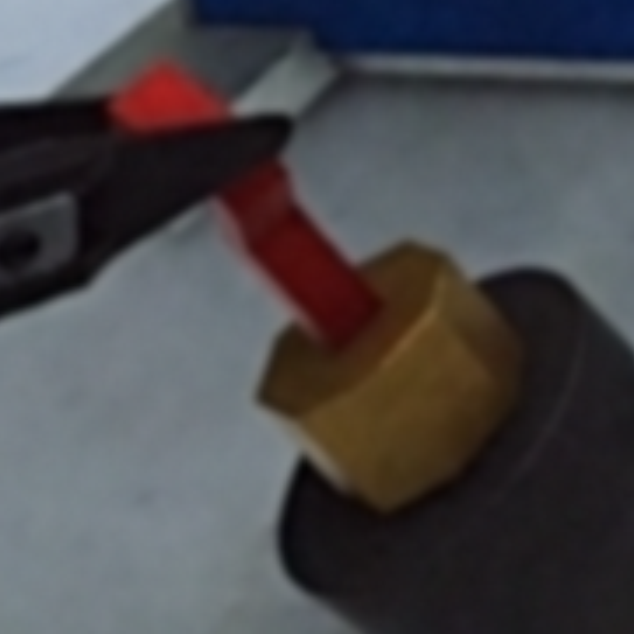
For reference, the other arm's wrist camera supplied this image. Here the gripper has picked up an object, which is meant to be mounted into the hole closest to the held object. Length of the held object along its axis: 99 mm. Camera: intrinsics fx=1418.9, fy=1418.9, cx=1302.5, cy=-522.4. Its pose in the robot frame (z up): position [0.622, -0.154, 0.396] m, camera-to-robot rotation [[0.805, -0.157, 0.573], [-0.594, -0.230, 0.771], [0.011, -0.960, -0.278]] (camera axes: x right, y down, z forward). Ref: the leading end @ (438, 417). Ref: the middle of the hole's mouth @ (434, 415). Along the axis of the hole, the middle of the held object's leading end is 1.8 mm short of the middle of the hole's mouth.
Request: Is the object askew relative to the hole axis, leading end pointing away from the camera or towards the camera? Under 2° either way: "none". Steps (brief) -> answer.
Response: If it were straight, the object would be seen about 51° from end-on
It's seen about 52° from end-on
Its rear end leans 52 - 51 = 1° away from the camera, so its leading end points towards the camera
Answer: none
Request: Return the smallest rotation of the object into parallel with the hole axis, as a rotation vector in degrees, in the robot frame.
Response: [2, -3, 1]
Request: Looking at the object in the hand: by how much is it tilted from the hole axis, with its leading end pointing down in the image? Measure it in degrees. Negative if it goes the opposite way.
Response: 4
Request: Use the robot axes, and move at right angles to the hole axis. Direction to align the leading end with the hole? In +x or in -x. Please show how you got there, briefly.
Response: Move down in the image ≈ 0.1 mm, along [-0.86, -0.35, -0.36]
Move away from the camera ≈ 3.6 mm, along [-0.33, 0.94, -0.13]
x: 0.1 × -0.86 + 3.6 × -0.33 = -1.3 mm
Answer: -x
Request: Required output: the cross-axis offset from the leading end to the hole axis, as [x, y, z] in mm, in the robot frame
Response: [-1.2, 3.3, -0.5]
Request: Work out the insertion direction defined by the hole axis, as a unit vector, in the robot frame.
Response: [0.38, 0.00, -0.92]
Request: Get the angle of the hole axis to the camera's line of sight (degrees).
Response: 51
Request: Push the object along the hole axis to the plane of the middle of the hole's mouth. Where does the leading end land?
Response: (443, 422)
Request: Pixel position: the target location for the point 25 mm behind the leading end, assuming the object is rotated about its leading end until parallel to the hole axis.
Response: (362, 351)
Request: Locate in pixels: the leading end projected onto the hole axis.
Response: (429, 410)
